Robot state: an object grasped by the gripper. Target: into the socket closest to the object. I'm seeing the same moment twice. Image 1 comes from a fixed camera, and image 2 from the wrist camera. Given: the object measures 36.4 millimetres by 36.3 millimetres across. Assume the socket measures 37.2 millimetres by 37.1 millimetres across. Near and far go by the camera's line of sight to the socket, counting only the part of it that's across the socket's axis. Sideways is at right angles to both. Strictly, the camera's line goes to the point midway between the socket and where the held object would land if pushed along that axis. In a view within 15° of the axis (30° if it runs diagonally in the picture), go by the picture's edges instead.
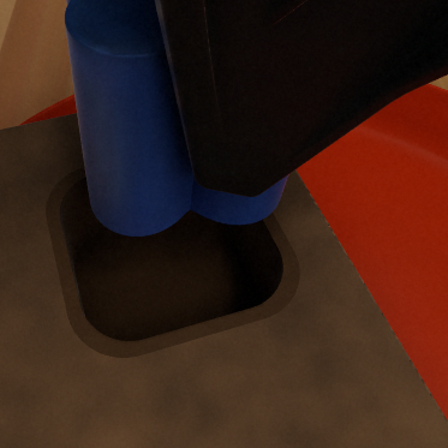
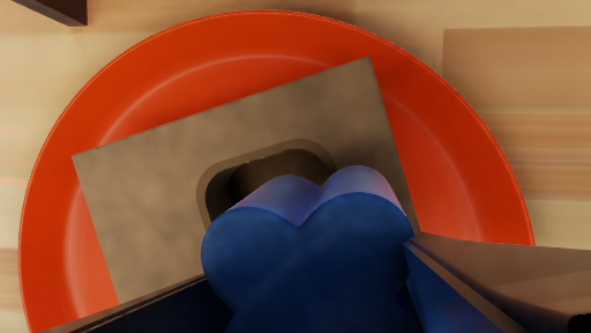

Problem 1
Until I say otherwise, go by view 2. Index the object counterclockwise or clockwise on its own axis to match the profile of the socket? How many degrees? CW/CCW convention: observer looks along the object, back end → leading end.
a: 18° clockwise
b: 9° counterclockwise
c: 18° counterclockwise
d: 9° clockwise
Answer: b
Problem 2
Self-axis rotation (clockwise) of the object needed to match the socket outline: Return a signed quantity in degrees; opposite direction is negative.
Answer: -9
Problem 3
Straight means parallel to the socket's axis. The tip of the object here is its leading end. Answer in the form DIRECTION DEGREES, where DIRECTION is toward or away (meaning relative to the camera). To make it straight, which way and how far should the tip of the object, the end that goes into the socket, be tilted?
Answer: away 2
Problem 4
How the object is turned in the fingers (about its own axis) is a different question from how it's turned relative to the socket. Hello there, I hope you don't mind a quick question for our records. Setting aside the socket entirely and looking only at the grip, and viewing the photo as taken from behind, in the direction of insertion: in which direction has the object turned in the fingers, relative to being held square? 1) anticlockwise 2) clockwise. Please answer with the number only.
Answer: 2
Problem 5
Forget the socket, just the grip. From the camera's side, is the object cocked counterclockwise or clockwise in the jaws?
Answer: clockwise
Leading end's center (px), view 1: (177, 154)
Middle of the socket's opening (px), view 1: (166, 234)
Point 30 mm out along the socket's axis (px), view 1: (165, 120)
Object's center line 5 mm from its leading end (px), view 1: (179, 137)
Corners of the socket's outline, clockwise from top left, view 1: (51, 184), (223, 143), (301, 293), (91, 354)
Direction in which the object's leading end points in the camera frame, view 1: [-0.01, 0.61, 0.79]
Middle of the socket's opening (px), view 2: (275, 221)
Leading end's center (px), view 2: (327, 236)
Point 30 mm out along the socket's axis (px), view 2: (247, 254)
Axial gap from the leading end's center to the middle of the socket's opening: 5.4 mm
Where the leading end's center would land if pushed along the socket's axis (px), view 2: (328, 231)
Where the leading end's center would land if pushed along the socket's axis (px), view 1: (177, 172)
